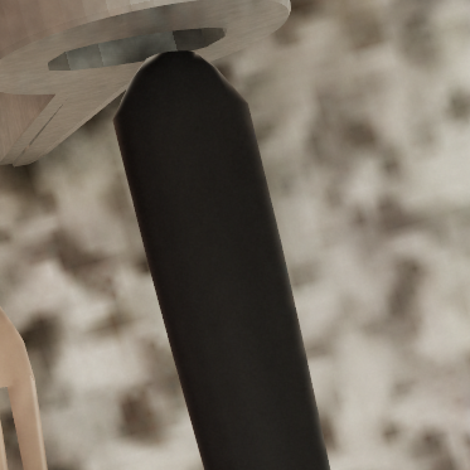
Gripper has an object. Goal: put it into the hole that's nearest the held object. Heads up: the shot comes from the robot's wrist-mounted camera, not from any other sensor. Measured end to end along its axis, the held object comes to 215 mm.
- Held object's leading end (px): x=169, y=67
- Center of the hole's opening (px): x=138, y=49
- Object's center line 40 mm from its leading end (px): x=248, y=389
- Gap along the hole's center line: 1.8 mm
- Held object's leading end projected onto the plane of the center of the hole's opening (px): x=165, y=51
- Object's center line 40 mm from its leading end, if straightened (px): x=256, y=396
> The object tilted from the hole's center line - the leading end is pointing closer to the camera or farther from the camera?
Farther
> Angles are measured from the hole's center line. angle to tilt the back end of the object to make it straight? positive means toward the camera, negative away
-13.6°
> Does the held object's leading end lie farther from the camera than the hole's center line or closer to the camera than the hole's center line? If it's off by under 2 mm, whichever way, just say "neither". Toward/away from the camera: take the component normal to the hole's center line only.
Farther
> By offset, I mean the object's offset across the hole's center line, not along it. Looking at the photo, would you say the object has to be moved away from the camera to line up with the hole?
No
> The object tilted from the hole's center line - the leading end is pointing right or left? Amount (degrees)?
Right, 1.0°
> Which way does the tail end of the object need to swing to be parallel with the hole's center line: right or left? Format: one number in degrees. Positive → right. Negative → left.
1.0
